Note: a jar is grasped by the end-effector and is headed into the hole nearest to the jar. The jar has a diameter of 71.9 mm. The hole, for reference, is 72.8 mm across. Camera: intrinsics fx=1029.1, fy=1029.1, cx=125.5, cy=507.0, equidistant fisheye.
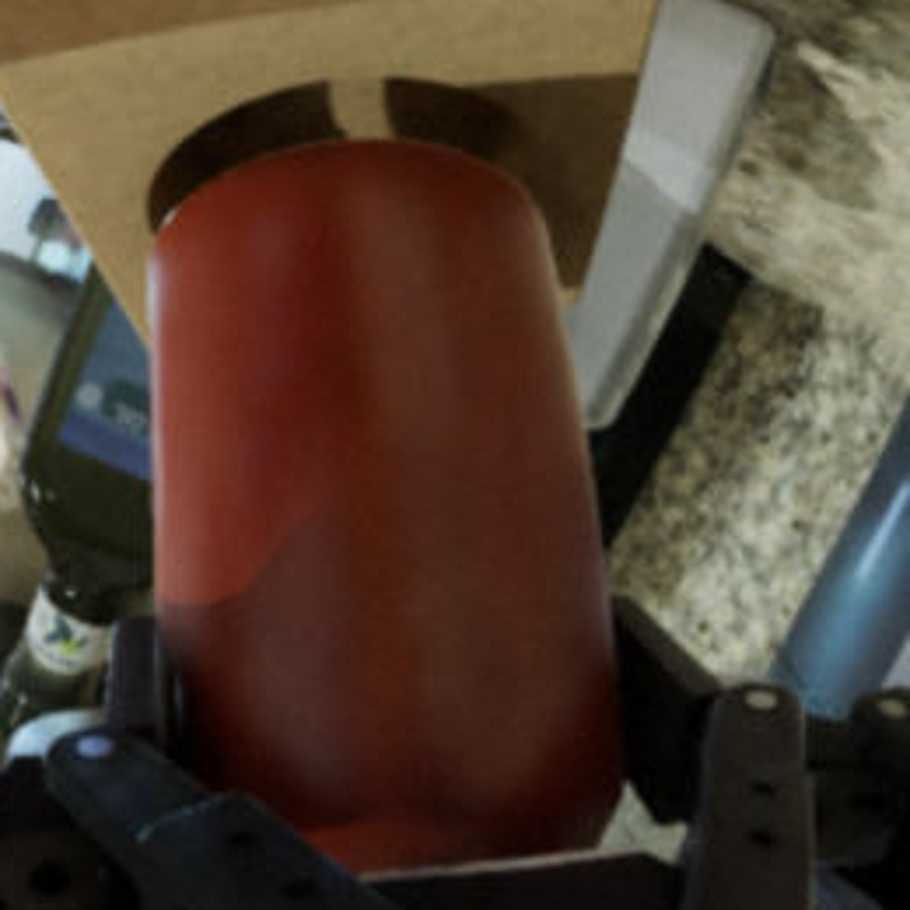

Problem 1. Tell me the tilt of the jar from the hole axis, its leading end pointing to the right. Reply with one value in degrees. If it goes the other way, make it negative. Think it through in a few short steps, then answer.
Leading end at (346, 245)
50 mm back along its center line: (374, 512)
If it were straight, that would be at (377, 513)
The difference has a component of 2.6 px to the left
At about 6.08 px/mm, that's 2.6 / 6.08 = 0.4 mm
Its rear end leans asin(0.4 / 50) = 0° that way
So: 0
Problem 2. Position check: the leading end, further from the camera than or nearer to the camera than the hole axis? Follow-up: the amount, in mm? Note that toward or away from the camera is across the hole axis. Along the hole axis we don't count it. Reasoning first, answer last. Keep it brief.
Leading end at (346, 245), hole at (350, 205)
Gap along the axis ≈ 5.7 mm
Pushed straight in, it lands at (342, 219)
Its miss has a component of 12.7 px further from the camera
Scale that way ≈ 2.87 px/mm
Offset = 12.7 / 2.87 = 4.4 mm
So: further, 4.4 mm
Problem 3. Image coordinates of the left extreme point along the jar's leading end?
(161, 269)
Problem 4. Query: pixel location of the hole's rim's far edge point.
(361, 296)
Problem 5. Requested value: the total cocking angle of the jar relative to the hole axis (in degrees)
1°
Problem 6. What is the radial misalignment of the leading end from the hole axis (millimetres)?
4.8 mm
